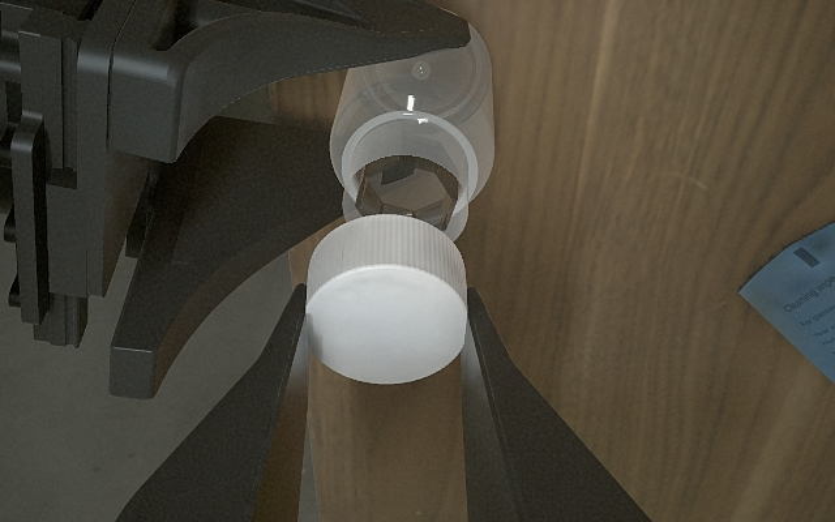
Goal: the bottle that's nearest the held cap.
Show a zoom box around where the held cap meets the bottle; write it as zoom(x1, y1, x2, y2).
zoom(220, 110, 530, 420)
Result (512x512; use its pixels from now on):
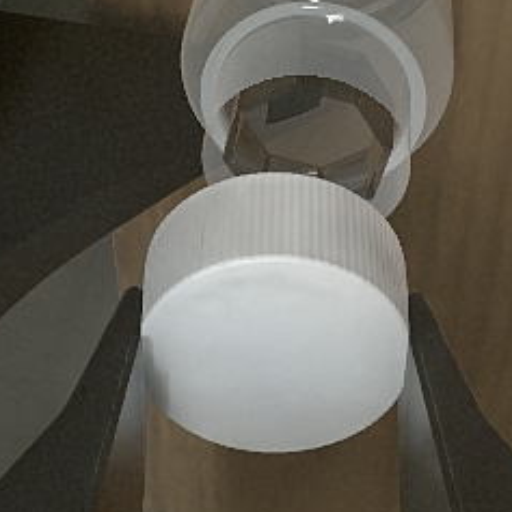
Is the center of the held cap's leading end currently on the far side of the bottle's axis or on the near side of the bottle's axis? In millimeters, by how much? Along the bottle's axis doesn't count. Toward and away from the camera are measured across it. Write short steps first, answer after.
Leading end at (275, 274), bottle at (307, 154)
Gap along the axis ≈ 22.6 mm
Pushed straight on, it lands at (287, 180)
Its miss has a component of 28.7 px to the far side
Scale that way ≈ 5.19 px/mm
Offset = 28.7 / 5.19 = 5.5 mm
=> far side, 5.5 mm
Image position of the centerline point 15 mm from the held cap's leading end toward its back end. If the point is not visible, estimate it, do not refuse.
(275, 347)
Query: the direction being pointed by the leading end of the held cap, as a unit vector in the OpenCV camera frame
[-0.02, -0.64, 0.77]
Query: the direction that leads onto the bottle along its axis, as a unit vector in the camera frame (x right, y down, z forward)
[0.05, -0.64, 0.77]
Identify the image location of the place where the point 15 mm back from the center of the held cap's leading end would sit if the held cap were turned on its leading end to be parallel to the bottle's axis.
(266, 347)
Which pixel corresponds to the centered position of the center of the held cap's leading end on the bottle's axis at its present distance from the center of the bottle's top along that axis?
(297, 247)
